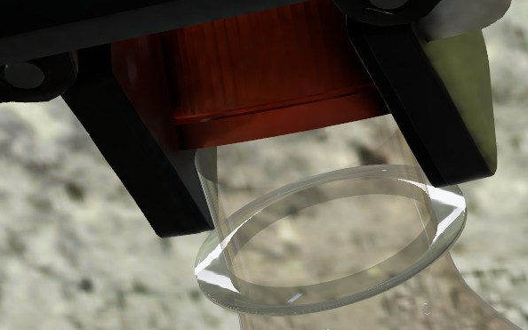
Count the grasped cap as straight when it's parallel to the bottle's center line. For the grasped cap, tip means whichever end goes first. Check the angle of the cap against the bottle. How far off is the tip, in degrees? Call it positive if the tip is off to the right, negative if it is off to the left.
-6°
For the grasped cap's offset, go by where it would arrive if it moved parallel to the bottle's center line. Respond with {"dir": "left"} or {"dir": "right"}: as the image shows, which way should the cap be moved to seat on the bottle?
{"dir": "left"}
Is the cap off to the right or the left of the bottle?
It's off to the right.
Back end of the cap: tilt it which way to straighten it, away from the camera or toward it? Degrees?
Toward the camera, 22°
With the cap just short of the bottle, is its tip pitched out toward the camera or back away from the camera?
Out toward the camera
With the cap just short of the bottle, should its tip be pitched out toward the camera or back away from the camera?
Back away from the camera
